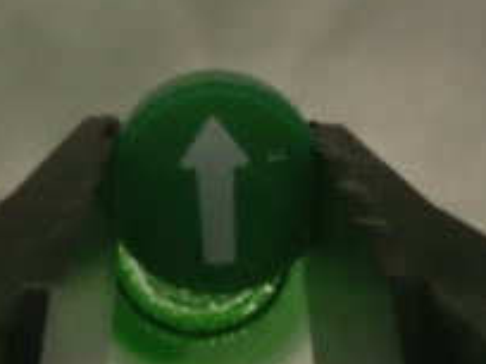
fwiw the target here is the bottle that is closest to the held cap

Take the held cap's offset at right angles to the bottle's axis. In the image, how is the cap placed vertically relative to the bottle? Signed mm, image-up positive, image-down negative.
+8.6 mm
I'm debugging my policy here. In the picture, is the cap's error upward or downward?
Upward
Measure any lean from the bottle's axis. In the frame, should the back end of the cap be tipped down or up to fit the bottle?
up
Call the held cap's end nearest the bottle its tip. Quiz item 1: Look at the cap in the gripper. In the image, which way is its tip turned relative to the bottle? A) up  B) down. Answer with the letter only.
A
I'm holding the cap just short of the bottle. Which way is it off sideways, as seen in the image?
Right.
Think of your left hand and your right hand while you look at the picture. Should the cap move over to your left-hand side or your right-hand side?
It should move over to the left-hand side.
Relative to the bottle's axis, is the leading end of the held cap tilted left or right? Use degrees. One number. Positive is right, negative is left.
0
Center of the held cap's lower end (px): (214, 172)
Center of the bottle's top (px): (200, 237)
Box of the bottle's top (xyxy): [118, 156, 282, 319]
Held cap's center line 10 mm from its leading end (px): (215, 188)
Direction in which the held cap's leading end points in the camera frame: [0.05, -0.20, 0.98]
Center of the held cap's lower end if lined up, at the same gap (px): (201, 232)
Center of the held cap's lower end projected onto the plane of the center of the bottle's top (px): (212, 180)
